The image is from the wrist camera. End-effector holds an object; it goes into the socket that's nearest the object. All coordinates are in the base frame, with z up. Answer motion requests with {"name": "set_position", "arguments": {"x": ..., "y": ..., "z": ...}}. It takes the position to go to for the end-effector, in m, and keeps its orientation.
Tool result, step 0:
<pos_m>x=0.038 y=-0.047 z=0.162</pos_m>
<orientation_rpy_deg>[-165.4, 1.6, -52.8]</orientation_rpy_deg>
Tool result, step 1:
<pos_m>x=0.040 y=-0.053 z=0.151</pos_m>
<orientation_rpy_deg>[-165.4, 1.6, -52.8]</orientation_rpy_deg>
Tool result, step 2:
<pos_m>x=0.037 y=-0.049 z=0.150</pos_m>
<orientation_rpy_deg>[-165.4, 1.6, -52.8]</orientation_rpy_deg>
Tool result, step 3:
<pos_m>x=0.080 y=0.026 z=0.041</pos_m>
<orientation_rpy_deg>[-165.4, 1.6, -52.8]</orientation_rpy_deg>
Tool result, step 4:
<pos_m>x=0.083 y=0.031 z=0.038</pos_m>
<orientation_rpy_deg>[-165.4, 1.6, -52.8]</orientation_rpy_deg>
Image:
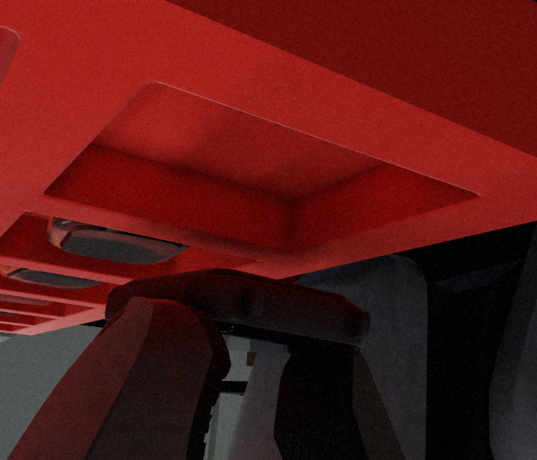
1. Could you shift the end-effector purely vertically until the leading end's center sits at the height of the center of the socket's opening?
{"name": "set_position", "arguments": {"x": 0.083, "y": 0.031, "z": 0.028}}
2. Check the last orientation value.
[-165.4, 1.6, -52.8]
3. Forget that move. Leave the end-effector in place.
{"name": "set_position", "arguments": {"x": 0.083, "y": 0.031, "z": 0.038}}
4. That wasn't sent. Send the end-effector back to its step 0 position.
{"name": "set_position", "arguments": {"x": 0.038, "y": -0.047, "z": 0.162}}
